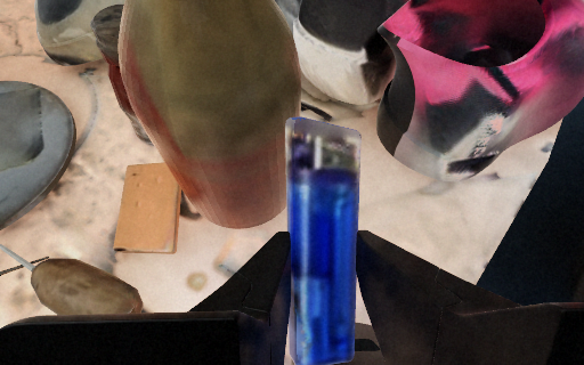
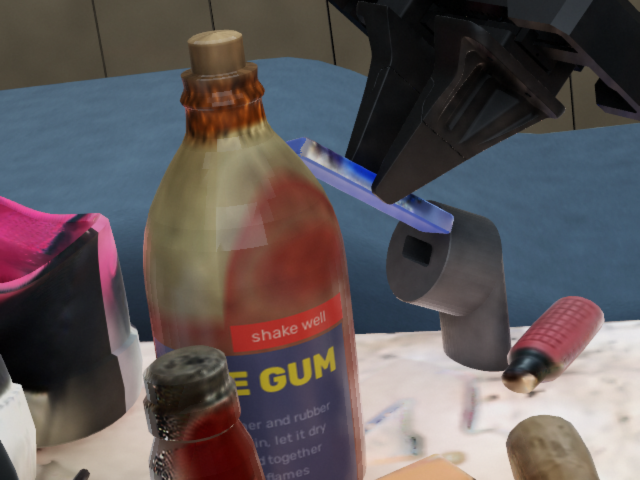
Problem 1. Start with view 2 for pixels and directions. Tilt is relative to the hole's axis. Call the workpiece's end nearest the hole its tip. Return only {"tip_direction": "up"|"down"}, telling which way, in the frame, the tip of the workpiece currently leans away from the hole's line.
{"tip_direction": "down"}
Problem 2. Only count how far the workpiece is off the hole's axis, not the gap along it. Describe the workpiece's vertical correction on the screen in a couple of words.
Move it down
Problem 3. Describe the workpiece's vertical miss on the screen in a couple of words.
Too far up
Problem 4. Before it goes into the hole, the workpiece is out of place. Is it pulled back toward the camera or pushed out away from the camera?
Pulled back
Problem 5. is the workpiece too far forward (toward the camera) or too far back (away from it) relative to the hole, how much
too far forward, 13 mm
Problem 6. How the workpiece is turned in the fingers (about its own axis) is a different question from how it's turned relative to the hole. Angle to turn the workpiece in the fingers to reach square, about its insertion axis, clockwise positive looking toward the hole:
+10.8°
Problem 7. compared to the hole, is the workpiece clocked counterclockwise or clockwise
counterclockwise
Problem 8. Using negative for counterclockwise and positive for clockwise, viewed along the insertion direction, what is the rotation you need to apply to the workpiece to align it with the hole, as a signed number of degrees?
+11.1°
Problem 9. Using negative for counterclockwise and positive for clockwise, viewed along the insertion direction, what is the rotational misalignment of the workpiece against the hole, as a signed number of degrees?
-11.1°
